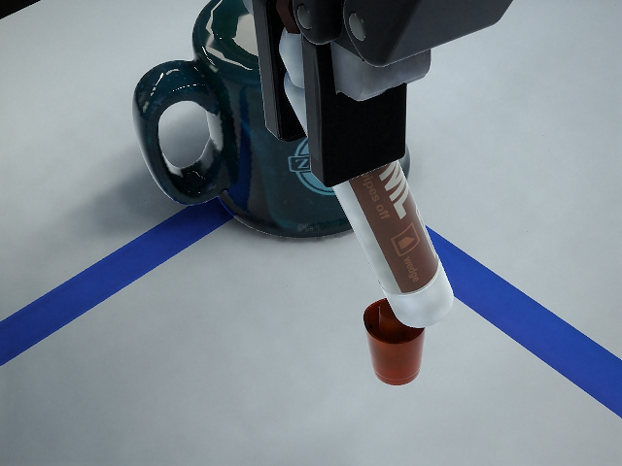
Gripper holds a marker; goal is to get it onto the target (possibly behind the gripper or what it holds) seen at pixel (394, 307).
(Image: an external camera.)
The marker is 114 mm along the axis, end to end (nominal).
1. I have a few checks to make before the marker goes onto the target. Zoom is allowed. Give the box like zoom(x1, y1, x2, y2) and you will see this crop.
zoom(350, 210, 500, 360)
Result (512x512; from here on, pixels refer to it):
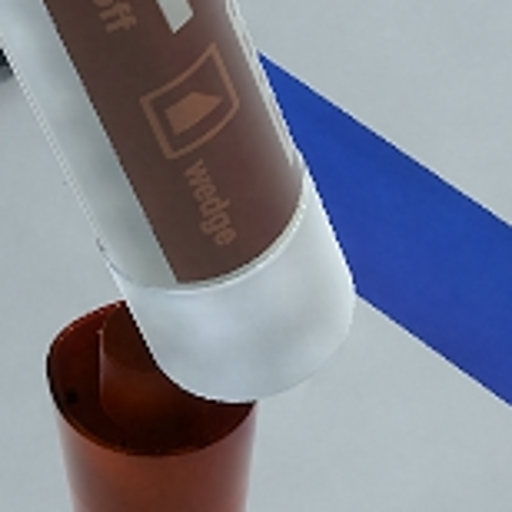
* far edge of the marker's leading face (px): [245, 228]
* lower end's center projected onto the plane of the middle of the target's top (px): [251, 352]

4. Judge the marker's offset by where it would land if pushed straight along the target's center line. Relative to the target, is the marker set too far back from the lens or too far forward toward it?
Too far forward toward the lens, 2.3 mm.

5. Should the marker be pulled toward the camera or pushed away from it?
pushed
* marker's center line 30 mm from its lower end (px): [153, 100]

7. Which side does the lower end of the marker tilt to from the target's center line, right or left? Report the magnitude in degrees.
right, 14°

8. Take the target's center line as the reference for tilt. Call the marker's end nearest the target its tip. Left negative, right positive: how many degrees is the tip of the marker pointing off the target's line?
14°
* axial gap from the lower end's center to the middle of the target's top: 5.1 mm

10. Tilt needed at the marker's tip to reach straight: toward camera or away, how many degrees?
Toward, 6°
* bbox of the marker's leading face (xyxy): [148, 226, 355, 403]

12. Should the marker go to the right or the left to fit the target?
It should go to the left.

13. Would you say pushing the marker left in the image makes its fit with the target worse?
No
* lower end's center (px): [251, 313]
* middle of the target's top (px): [153, 333]
